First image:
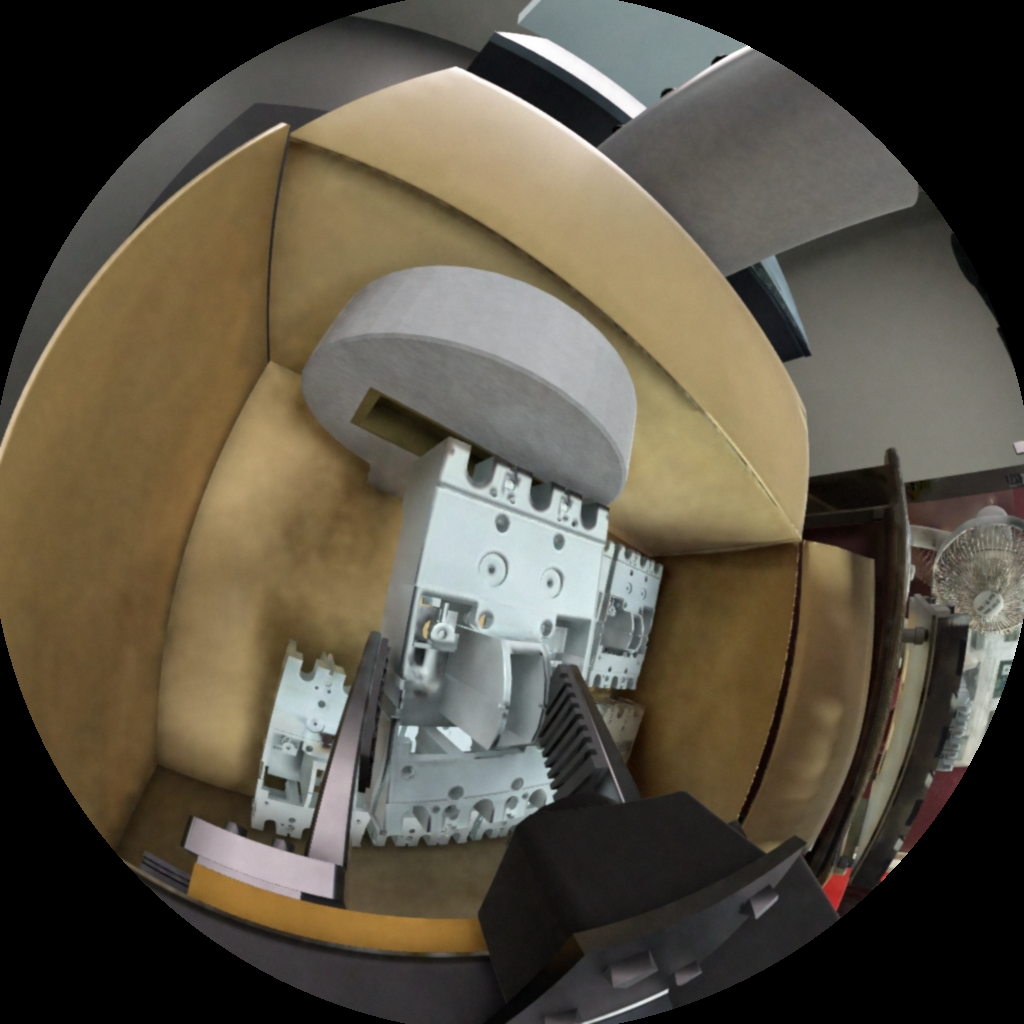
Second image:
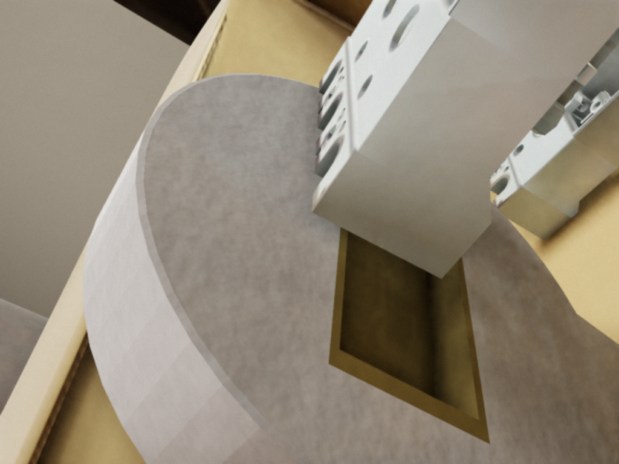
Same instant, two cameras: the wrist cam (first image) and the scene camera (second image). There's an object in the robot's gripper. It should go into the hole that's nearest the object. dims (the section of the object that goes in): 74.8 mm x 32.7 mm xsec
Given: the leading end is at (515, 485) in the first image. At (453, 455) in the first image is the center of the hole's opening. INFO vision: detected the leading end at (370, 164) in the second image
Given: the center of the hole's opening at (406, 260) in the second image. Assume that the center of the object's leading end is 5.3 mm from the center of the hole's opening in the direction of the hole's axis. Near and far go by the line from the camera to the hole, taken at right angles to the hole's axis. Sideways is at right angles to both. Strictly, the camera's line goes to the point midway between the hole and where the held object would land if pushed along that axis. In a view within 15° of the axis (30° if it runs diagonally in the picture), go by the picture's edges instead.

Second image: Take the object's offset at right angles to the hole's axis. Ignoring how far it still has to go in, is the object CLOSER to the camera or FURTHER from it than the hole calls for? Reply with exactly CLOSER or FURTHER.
FURTHER

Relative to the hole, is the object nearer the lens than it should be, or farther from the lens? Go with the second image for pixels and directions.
Farther
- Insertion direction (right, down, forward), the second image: [-0.53, 0.64, 0.56]
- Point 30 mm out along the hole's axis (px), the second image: (491, 175)
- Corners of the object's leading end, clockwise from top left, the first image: (413, 462), (449, 436), (609, 507), (557, 516)
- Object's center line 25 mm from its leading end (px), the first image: (504, 547)
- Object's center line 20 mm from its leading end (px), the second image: (415, 102)

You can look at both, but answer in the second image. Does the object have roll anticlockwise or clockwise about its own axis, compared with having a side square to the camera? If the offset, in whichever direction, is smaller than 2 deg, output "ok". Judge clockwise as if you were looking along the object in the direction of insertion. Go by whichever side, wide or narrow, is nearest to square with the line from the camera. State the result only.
Anticlockwise

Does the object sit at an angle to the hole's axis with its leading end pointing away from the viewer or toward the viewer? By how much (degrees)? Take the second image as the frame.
4.0 deg toward

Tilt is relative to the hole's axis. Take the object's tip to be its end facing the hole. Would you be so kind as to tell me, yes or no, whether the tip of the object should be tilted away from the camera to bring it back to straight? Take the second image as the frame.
Yes
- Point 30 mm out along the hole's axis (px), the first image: (429, 524)

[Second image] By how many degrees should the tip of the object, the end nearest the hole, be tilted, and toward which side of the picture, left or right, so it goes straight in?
4.3° to the left

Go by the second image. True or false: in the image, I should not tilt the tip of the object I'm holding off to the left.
False
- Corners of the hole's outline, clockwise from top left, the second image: (354, 145), (448, 204), (479, 420), (339, 349)
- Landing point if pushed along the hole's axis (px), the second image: (358, 178)
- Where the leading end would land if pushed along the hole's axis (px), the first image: (519, 473)

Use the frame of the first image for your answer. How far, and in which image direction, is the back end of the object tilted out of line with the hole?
5.9° to the right
